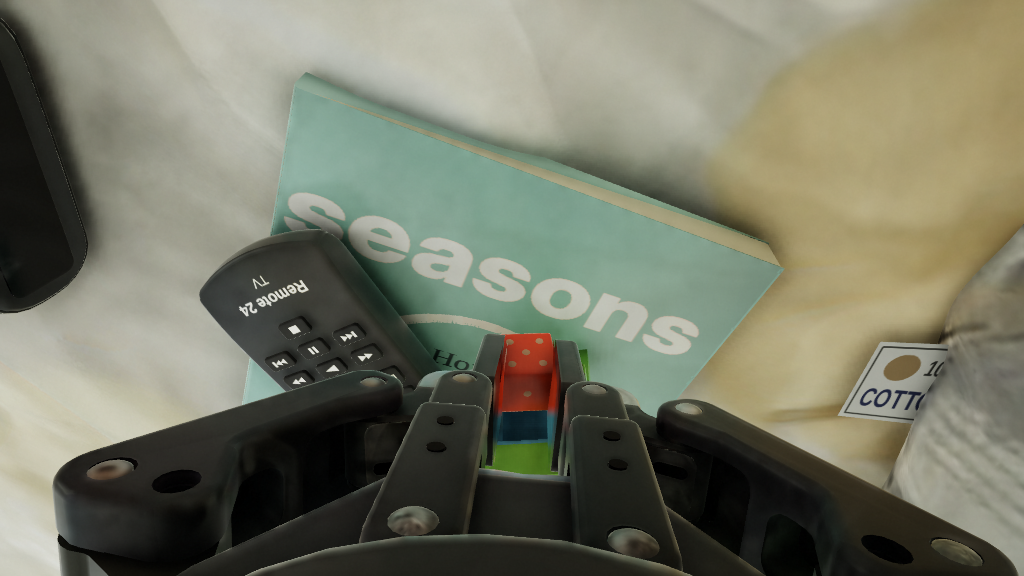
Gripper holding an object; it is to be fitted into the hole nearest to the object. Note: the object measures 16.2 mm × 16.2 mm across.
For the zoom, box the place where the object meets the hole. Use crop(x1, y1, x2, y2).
crop(460, 320, 600, 460)
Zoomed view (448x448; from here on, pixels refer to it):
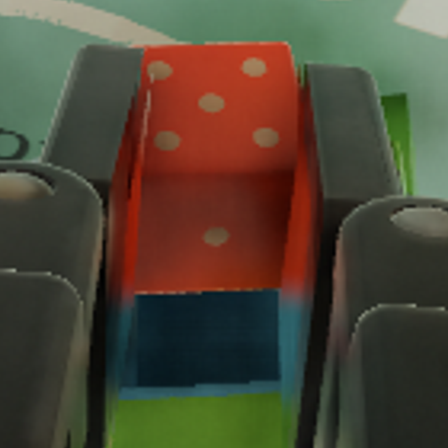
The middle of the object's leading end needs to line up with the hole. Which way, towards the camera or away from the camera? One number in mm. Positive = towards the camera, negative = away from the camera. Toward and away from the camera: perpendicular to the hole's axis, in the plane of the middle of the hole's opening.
2.7
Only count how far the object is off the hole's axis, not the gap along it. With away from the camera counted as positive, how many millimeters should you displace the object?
-2.7 mm
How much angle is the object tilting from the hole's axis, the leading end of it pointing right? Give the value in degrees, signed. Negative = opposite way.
-15.5
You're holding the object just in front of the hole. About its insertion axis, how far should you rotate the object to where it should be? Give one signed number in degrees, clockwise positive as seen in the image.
+6.6°
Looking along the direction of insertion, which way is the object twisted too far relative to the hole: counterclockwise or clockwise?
counterclockwise
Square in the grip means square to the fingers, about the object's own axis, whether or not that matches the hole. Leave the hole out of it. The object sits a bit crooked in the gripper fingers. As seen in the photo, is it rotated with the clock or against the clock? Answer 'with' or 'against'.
against
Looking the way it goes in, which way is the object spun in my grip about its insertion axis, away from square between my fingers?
Counterclockwise
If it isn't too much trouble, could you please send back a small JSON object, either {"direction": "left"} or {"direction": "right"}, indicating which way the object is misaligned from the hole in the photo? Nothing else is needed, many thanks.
{"direction": "right"}
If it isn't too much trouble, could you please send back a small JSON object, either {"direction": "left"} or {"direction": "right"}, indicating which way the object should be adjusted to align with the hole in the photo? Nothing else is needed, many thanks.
{"direction": "left"}
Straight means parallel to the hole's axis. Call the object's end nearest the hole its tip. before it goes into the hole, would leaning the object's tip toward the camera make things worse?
yes
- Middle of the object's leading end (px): (202, 227)
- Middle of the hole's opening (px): (214, 291)
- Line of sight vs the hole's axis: 26.8°
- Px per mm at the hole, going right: 10.7
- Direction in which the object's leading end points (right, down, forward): [-0.04, 0.77, 0.63]
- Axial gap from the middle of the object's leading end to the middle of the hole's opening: 7.5 mm
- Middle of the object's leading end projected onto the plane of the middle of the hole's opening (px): (214, 263)
